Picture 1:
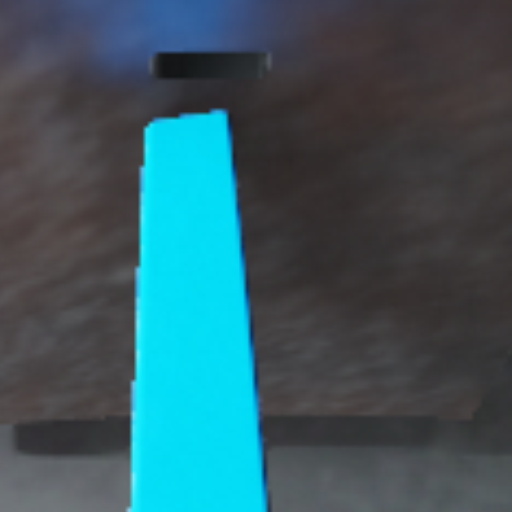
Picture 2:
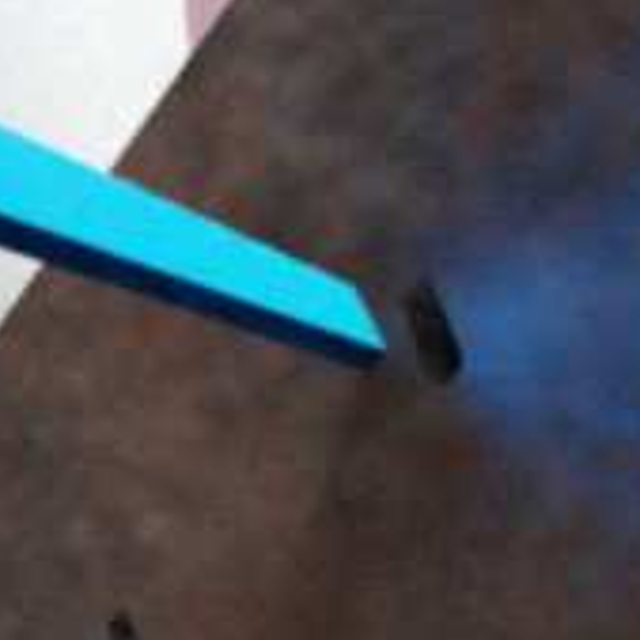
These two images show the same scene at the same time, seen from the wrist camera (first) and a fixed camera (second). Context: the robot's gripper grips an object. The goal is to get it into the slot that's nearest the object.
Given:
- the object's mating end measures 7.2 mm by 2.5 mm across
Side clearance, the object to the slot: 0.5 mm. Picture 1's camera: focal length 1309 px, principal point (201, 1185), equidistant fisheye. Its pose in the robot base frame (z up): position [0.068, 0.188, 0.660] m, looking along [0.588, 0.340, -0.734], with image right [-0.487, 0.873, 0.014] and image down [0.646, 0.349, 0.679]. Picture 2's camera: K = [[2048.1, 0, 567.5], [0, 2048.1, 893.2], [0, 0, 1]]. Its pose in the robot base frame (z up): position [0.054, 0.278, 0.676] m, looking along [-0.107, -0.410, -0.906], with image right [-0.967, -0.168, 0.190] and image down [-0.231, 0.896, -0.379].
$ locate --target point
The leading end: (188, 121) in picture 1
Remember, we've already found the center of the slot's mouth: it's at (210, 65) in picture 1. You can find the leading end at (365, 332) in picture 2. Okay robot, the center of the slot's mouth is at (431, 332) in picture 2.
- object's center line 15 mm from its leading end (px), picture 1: (193, 272)
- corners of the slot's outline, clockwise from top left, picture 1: (150, 52), (270, 51), (267, 78), (151, 79)
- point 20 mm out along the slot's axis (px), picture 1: (217, 291)
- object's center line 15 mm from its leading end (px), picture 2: (212, 270)
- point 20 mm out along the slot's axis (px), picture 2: (199, 281)
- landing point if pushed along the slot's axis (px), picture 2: (401, 339)
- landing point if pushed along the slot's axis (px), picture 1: (187, 86)
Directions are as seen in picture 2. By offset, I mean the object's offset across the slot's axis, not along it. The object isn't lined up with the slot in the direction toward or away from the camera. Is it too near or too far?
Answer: Too far
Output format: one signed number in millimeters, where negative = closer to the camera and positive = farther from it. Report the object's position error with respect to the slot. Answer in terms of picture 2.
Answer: 3.1
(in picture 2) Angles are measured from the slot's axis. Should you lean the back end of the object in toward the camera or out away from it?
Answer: away
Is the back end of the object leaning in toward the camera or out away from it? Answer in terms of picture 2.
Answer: toward
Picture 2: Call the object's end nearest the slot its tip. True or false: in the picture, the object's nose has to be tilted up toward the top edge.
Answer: True
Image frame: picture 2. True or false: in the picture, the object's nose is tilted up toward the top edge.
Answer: False
